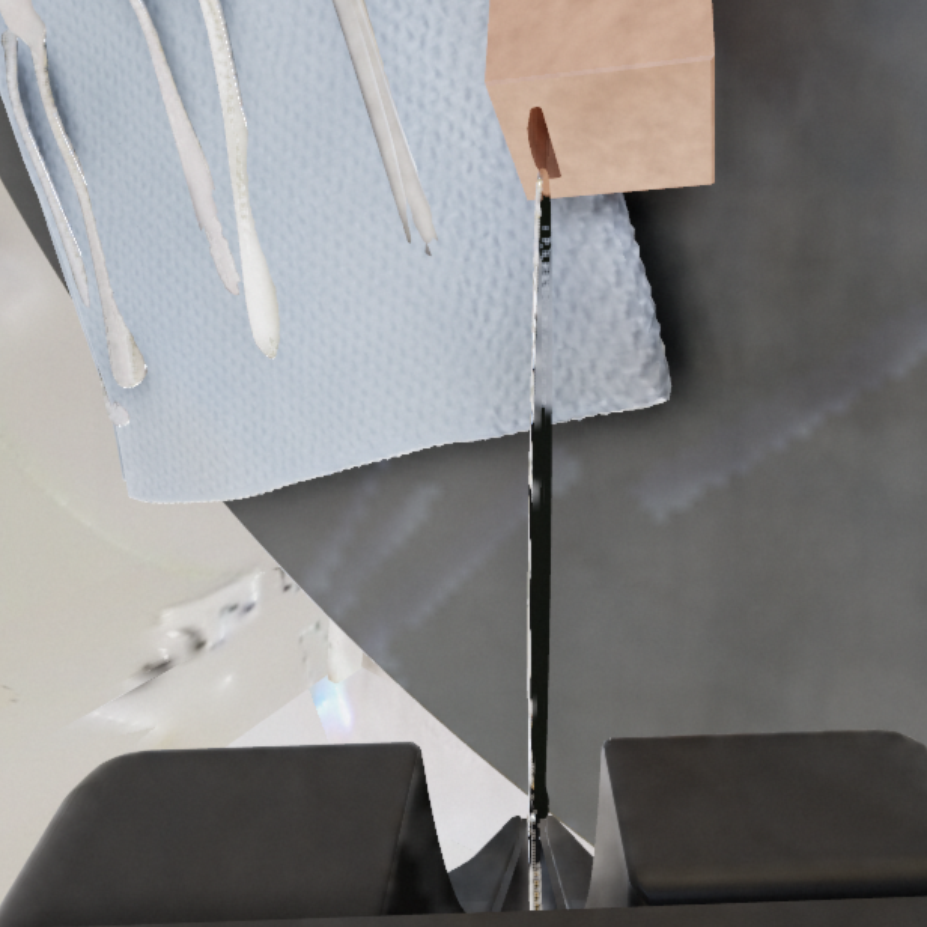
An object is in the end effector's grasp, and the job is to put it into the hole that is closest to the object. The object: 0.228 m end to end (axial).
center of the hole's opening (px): [540, 145]
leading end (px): [543, 168]
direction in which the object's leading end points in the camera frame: [0.02, -0.98, -0.21]
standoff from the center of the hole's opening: 7 mm
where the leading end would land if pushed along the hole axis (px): [544, 128]
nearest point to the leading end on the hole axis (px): [539, 184]
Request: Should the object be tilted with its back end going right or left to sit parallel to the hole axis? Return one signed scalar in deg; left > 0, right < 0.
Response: 1
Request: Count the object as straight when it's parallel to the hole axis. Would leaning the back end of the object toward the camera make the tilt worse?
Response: No
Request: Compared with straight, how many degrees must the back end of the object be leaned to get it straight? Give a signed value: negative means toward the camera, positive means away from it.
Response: -31°
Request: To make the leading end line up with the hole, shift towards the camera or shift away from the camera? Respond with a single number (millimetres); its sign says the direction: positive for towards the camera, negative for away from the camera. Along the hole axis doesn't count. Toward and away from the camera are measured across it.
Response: -4
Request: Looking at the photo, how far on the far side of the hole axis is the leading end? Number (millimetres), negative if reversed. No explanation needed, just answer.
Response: -4
